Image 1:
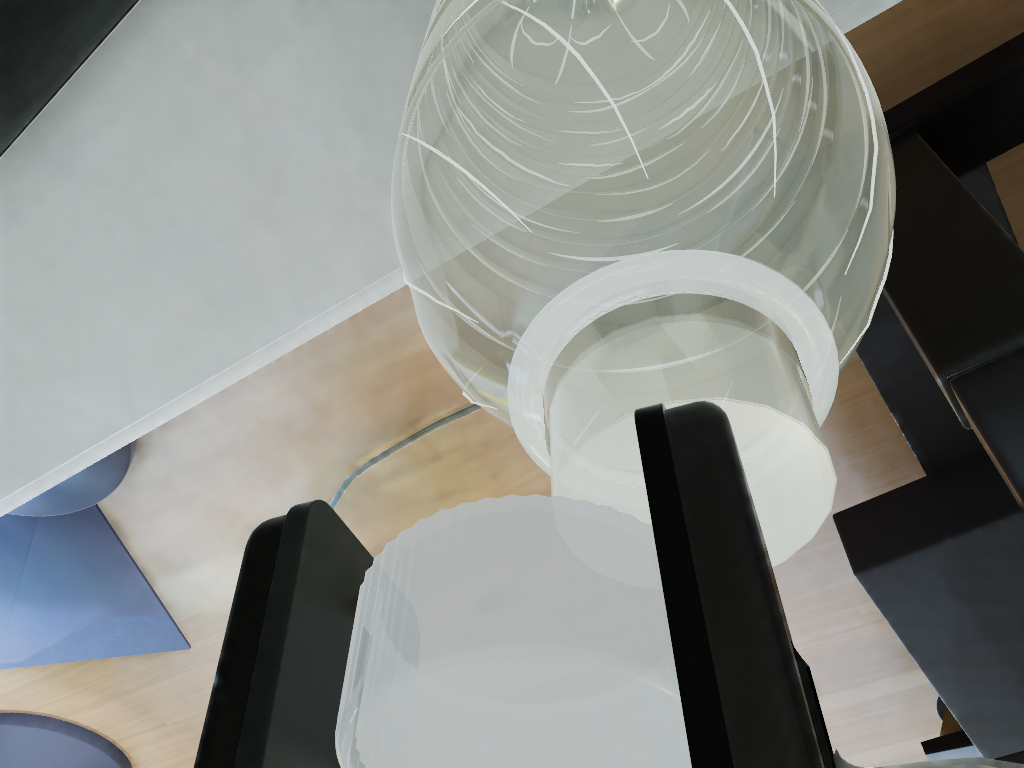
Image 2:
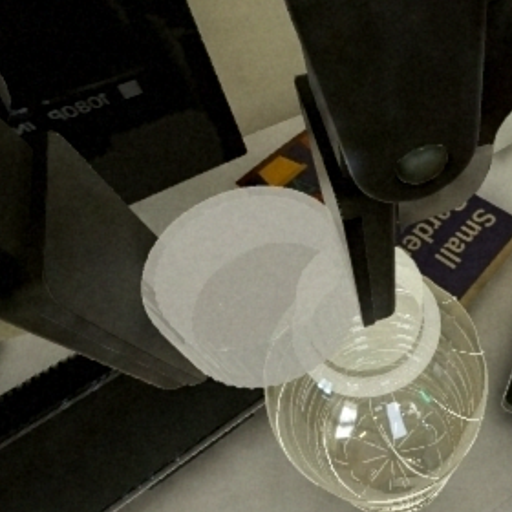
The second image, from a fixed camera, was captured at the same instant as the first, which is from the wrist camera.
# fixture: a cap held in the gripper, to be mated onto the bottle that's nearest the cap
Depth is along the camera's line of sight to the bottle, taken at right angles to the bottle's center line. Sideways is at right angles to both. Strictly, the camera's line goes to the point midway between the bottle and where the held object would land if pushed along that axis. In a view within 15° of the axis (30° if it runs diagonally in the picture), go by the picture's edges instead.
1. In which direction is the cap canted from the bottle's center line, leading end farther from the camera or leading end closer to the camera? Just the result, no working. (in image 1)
Farther

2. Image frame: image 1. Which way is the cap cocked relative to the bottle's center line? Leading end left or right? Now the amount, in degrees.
0 degrees

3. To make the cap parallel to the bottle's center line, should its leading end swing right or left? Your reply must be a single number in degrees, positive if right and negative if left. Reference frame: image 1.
0

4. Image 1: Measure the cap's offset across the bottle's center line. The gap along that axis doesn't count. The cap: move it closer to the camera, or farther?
Closer

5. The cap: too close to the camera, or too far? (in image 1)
Too far
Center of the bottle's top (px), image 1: (692, 504)
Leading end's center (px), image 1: (531, 617)
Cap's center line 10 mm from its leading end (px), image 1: (531, 725)
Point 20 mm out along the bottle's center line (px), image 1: (736, 724)
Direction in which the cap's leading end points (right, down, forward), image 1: [0.02, -0.61, 0.80]
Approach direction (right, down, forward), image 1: [0.01, -0.64, 0.77]
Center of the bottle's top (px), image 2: (359, 289)
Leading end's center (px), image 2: (270, 303)
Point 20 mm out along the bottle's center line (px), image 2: (346, 222)
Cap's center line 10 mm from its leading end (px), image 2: (251, 269)
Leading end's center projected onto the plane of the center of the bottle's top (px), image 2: (281, 320)
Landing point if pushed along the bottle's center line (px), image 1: (531, 553)
